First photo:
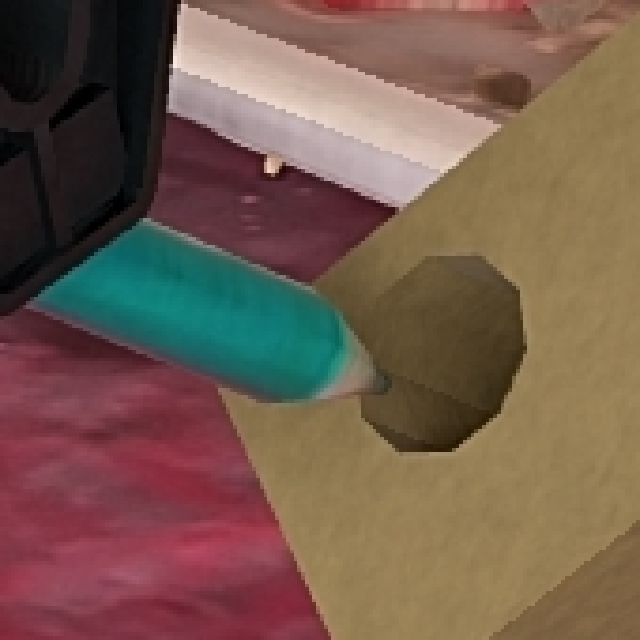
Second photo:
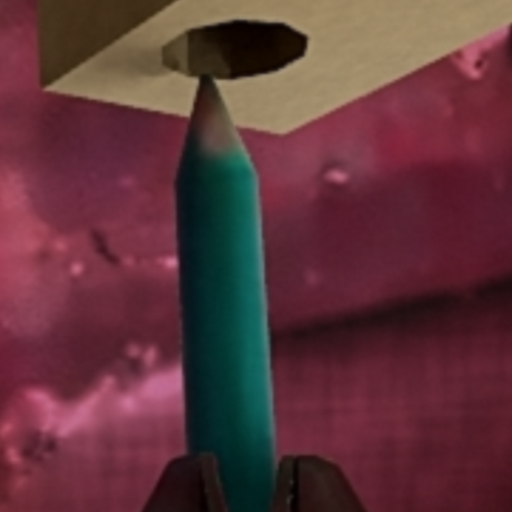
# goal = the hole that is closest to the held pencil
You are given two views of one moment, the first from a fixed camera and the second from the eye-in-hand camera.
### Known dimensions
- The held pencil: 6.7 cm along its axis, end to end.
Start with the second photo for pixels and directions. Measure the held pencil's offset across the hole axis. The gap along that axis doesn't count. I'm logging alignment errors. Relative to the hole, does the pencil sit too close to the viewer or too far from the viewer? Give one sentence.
It sits too far from the viewer.
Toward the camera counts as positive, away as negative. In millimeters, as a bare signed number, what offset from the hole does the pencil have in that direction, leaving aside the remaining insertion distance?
-2.9
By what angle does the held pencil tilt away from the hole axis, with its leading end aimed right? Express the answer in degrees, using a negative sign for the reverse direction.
+1.2
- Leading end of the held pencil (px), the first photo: [384, 386]
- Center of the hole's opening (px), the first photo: [439, 353]
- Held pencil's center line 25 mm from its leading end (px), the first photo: [113, 274]
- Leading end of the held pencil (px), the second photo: [206, 75]
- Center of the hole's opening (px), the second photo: [234, 51]
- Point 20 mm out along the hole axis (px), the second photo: [254, 291]
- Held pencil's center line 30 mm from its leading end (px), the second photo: [225, 440]
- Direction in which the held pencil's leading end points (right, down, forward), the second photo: [-0.06, -0.95, 0.31]
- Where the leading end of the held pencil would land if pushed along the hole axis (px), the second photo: [205, 67]
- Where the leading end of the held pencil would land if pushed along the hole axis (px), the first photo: [392, 389]
